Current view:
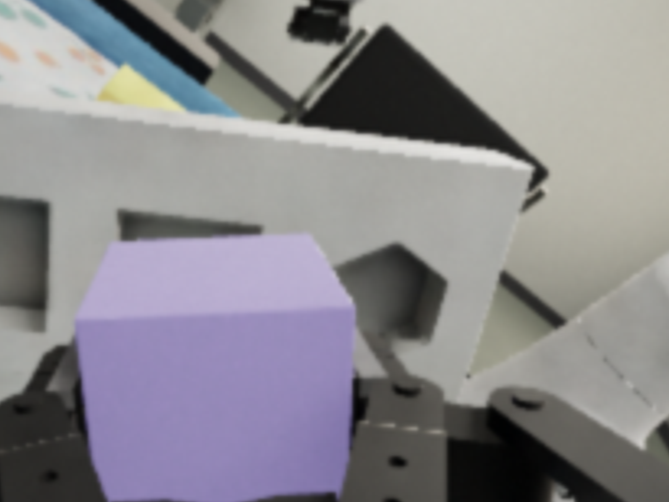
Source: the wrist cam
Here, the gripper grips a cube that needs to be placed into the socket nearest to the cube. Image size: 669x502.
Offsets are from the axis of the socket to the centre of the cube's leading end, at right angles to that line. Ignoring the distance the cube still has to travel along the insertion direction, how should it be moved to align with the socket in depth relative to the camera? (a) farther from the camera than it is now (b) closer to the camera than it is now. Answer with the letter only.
a
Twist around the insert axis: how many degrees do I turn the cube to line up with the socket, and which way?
9°, clockwise
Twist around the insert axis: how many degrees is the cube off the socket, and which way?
9°, counterclockwise
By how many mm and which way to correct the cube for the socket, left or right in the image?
9.5 mm left
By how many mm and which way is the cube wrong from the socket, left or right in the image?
9.5 mm right
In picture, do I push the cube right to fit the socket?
No
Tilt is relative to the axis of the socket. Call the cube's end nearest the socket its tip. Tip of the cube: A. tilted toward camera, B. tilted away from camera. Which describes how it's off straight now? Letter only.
B
